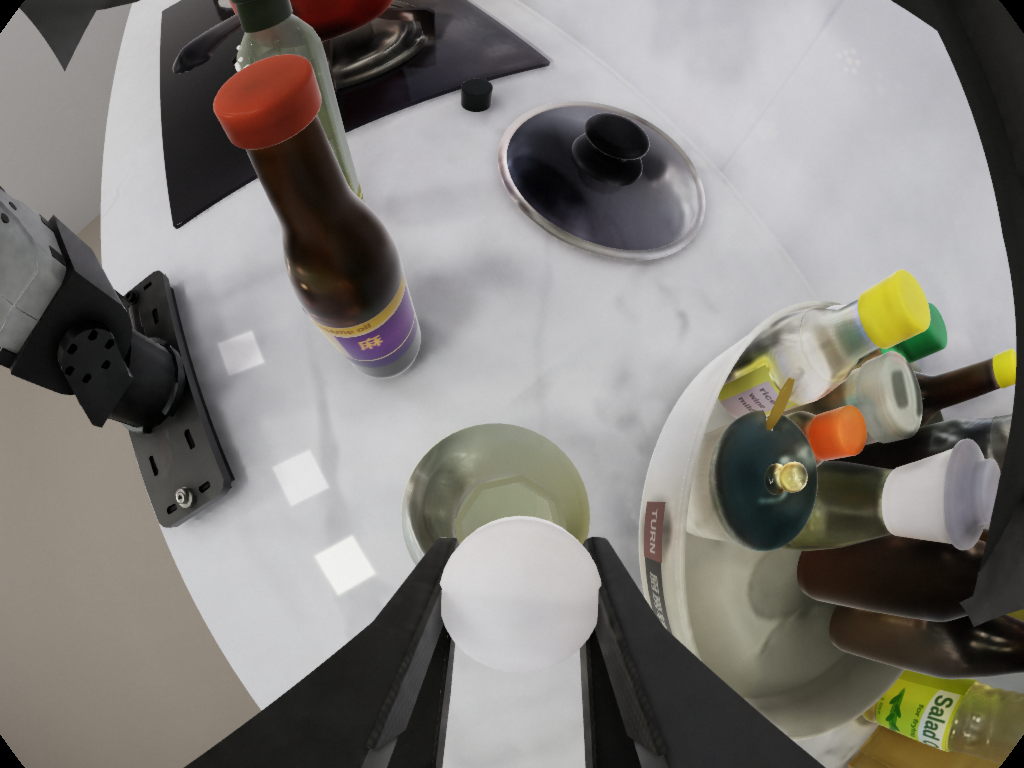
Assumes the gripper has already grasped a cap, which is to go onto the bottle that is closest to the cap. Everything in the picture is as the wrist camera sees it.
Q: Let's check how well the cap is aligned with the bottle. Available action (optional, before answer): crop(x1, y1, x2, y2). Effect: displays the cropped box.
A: crop(360, 420, 700, 760)
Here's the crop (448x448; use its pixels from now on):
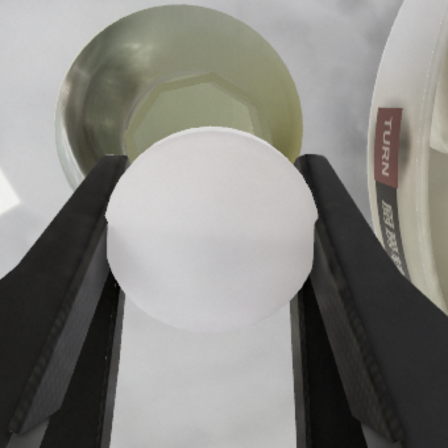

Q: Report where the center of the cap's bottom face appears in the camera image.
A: (211, 220)

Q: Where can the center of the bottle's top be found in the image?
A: (200, 147)

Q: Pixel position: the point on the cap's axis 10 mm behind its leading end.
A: (211, 236)

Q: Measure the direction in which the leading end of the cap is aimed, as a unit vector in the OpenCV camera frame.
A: [0.01, 0.24, 0.97]

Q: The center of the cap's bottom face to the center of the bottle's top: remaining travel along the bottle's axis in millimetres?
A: Unclear when looking along the axis: about 0 to 10 mm. A look from the side would help.

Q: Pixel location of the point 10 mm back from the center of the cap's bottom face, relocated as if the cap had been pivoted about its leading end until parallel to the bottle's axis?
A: (219, 235)

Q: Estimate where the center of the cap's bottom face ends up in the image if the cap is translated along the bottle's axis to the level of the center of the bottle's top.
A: (208, 214)

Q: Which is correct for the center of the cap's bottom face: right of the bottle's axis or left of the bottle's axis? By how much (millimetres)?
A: 1 mm right

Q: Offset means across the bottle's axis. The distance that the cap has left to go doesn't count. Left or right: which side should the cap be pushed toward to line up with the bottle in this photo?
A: left

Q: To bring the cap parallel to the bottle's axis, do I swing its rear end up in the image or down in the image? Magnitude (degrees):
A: 1° up

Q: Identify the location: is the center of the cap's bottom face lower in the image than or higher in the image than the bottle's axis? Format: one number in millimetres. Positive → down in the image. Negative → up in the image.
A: 12
